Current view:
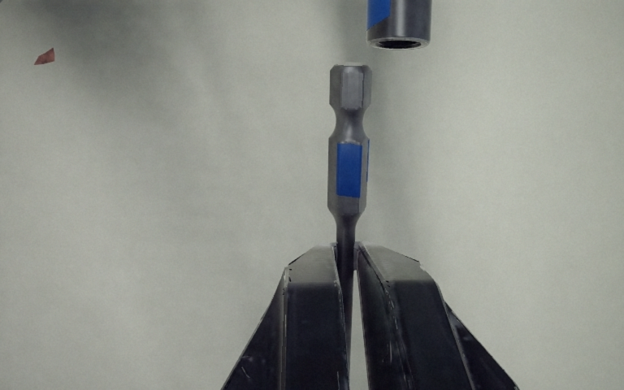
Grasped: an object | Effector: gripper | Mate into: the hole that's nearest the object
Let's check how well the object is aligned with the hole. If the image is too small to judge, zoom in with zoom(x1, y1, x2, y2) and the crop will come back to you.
zoom(240, 0, 470, 230)
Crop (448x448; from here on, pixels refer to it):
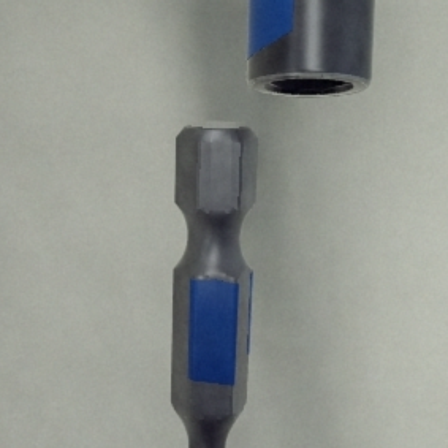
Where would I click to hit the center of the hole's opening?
(308, 87)
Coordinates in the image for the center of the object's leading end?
(217, 124)
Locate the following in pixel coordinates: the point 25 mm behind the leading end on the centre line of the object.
(208, 398)
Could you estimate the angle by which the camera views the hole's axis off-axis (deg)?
80°
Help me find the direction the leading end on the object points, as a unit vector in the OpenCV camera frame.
[0.01, -0.94, -0.34]
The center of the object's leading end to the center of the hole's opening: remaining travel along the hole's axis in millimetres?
3 mm
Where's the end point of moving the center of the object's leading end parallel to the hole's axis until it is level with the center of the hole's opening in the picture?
(218, 89)
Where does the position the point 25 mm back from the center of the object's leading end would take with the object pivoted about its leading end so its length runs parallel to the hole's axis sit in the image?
(208, 415)
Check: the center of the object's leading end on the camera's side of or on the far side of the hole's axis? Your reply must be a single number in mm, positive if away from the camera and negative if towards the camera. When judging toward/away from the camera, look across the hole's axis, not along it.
+2
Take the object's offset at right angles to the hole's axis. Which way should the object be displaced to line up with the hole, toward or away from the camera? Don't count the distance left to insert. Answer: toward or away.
toward
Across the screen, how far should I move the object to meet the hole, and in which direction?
8 mm to the right
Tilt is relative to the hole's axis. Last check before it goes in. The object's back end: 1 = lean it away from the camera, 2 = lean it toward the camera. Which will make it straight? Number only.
2
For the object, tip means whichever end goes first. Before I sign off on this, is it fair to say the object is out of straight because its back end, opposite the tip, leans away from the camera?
Yes
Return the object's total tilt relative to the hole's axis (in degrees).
15°
